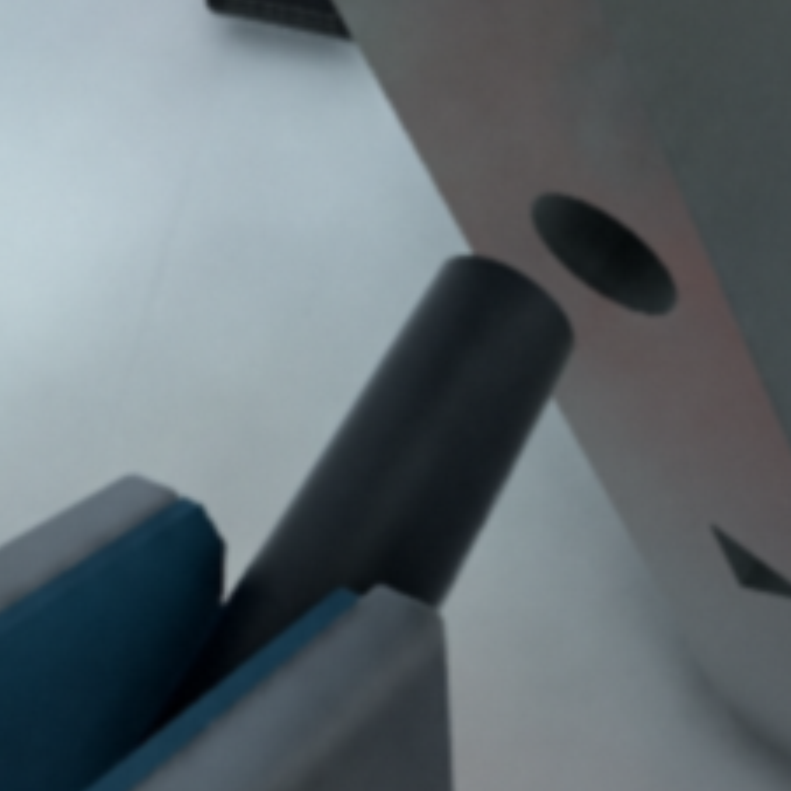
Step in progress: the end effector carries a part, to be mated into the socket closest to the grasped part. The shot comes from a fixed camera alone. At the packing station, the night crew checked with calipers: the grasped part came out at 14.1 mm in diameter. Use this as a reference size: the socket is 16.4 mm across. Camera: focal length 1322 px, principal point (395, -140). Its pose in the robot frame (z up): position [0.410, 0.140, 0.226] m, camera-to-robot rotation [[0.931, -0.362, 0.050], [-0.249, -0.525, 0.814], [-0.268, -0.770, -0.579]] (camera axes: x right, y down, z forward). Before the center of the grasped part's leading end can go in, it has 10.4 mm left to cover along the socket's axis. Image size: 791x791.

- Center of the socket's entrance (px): (601, 254)
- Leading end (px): (513, 294)
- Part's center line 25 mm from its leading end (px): (370, 542)
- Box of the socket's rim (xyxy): [530, 193, 677, 314]
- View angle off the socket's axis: 65.7 degrees
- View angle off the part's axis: 61.5 degrees
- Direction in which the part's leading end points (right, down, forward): [0.51, -0.57, 0.65]
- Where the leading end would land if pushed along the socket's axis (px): (574, 210)
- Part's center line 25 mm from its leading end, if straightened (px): (341, 532)
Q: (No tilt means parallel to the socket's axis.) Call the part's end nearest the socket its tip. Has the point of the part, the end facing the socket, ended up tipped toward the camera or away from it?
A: Away from it
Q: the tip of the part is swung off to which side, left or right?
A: left
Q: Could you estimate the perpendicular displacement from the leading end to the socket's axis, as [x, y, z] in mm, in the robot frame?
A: [1.1, -1.5, -5.9]
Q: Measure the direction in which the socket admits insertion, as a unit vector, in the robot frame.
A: [0.81, 0.59, 0.00]
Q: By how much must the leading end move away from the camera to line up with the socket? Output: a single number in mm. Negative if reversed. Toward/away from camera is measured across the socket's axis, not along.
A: 4.3
